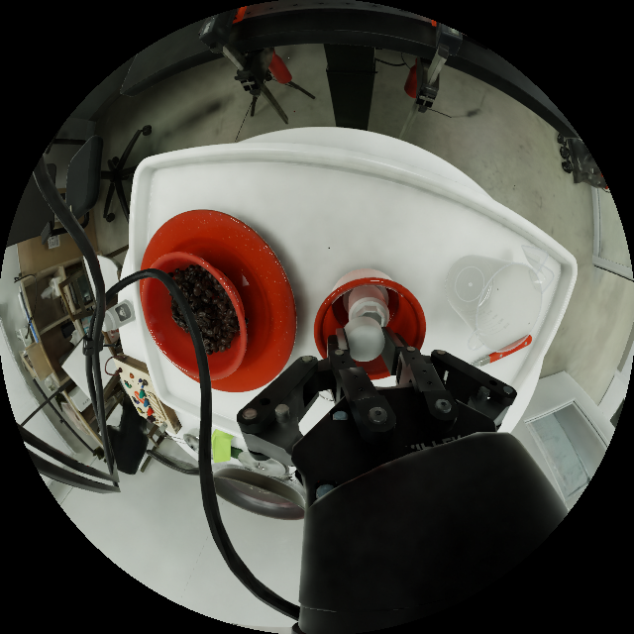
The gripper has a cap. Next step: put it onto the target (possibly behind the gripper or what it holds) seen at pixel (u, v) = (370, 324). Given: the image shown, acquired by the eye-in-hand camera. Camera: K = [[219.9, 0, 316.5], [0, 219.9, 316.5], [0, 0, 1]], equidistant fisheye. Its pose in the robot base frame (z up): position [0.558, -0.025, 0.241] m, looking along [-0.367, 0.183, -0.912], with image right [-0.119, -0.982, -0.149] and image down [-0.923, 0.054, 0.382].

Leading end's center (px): x=362, y=335
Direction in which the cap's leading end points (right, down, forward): [0.01, -0.37, 0.93]
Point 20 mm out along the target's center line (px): x=372, y=335
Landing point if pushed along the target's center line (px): x=361, y=327

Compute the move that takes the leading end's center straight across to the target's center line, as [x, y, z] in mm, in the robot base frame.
[2.4, -7.9, 0.0]

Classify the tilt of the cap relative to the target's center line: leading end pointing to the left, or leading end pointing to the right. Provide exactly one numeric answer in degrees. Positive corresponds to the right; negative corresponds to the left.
-8

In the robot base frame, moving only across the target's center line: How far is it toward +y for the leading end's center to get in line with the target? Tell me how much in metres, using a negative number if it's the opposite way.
-0.0079

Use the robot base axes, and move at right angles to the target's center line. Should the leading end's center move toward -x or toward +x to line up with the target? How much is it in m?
+x, 0.0024 m

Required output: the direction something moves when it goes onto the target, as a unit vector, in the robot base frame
[0.00, 0.00, -1.00]

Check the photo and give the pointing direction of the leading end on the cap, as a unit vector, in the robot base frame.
[0.00, 0.14, -0.99]
